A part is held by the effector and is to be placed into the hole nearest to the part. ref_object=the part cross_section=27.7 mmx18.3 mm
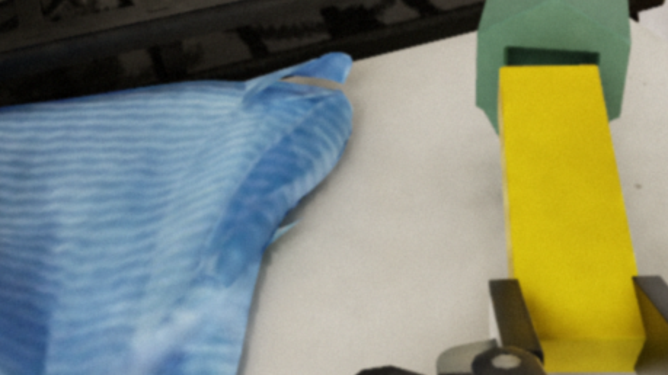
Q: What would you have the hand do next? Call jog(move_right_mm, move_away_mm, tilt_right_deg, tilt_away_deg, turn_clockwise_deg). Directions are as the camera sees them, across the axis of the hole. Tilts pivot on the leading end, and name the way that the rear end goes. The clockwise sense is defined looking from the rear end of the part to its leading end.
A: jog(0.8, 3.6, -9, -15, 0)

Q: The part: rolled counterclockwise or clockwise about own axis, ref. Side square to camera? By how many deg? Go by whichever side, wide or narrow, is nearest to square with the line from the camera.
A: Clockwise, 10°
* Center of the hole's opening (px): (549, 76)
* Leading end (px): (545, 87)
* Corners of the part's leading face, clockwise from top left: (499, 65), (597, 63), (589, 107), (497, 109)
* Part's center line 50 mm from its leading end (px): (563, 230)
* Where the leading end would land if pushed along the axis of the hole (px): (548, 66)
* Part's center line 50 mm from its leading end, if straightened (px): (534, 193)
